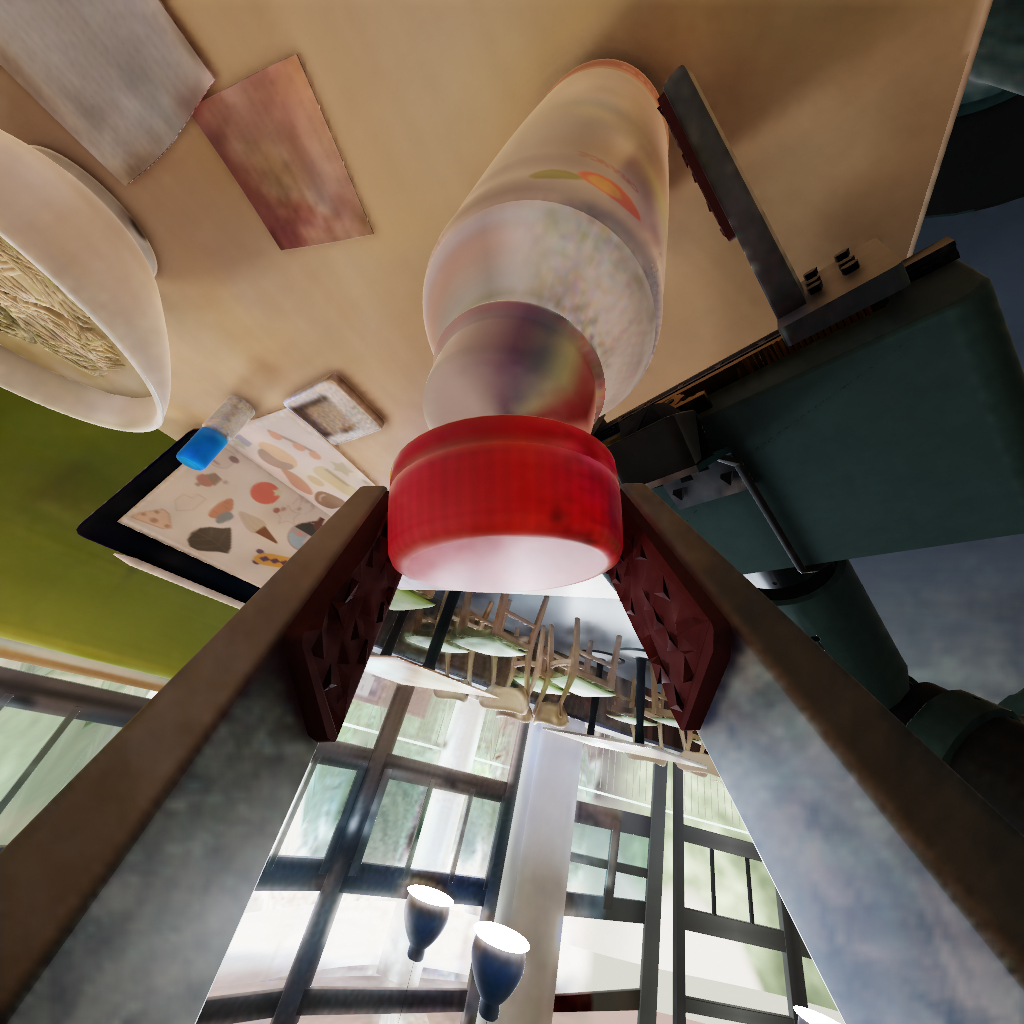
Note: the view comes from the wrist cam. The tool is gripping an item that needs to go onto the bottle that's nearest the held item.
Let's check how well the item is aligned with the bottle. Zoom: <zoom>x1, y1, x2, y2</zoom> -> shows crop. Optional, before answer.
<zoom>290, 260, 640, 610</zoom>
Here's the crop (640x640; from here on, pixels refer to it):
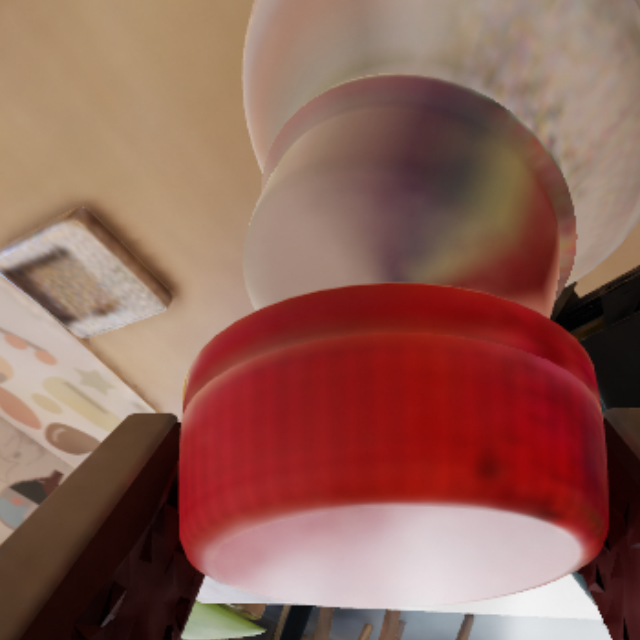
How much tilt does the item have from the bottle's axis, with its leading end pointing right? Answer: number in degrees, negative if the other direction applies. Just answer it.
-16
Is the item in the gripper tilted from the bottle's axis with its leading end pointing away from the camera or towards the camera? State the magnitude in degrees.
towards, 5 deg
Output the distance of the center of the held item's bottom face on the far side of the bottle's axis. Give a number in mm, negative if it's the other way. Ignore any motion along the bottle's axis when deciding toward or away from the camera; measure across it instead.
-0.9
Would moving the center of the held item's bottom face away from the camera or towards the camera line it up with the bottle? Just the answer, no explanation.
away
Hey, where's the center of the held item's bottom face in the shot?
(392, 407)
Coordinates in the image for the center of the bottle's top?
(390, 309)
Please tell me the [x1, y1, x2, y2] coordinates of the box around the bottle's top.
[239, 167, 547, 406]
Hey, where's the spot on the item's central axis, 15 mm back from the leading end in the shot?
(395, 546)
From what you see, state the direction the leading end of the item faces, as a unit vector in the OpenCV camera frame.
[-0.03, -0.91, 0.41]
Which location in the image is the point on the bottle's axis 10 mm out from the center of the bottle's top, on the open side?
(367, 374)
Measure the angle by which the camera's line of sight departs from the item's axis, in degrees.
61 deg
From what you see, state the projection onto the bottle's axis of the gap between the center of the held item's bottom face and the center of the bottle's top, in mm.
13.7 mm
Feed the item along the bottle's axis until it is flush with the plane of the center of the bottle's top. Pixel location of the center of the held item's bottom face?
(421, 314)
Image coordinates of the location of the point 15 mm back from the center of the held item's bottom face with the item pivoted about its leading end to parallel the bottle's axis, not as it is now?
(353, 533)
